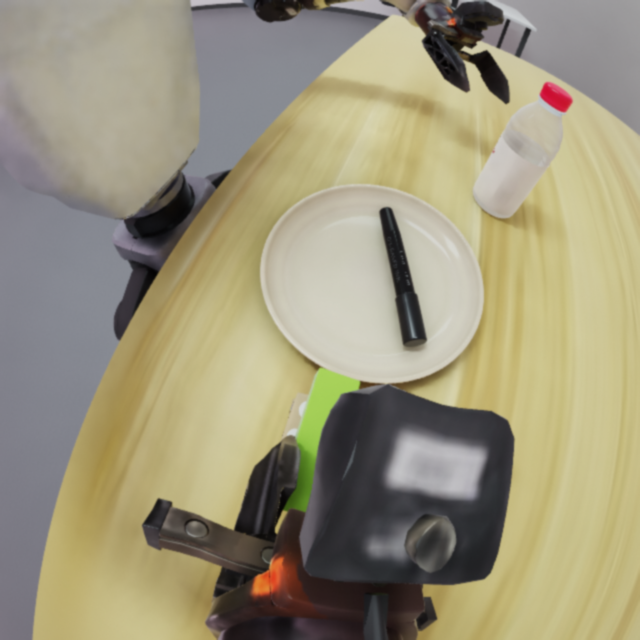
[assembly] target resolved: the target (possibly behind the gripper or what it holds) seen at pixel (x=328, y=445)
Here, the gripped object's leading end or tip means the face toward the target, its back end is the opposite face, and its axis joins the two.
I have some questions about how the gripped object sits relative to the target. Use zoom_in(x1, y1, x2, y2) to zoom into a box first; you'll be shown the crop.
zoom_in(200, 320, 420, 540)
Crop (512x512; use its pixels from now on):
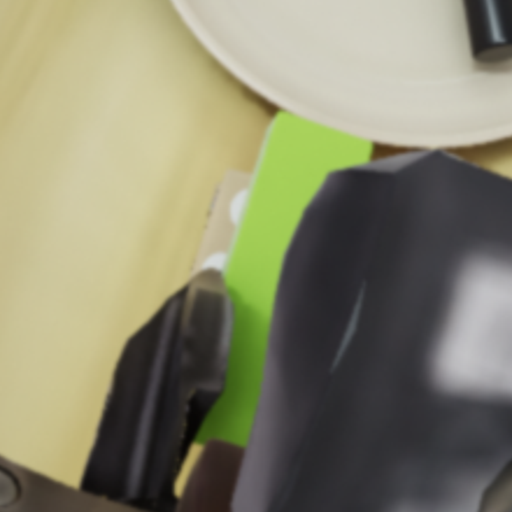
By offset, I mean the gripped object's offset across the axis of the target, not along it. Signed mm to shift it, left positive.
-8.0 mm
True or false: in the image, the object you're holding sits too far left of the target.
True
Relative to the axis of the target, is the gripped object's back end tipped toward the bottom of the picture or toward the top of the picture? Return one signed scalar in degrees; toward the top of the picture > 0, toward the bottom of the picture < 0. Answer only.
4
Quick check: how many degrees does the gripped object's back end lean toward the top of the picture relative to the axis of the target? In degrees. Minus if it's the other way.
4
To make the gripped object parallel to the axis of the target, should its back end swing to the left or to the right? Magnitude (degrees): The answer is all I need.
Left, 9 deg
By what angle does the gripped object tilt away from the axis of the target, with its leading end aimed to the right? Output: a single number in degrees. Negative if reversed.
-9
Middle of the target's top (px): (299, 292)
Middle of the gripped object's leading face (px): (269, 289)
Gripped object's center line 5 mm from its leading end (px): (273, 287)
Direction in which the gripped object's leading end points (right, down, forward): [-0.20, 0.44, 0.88]
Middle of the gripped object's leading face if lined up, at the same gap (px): (305, 292)
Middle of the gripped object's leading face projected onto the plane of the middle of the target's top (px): (266, 289)
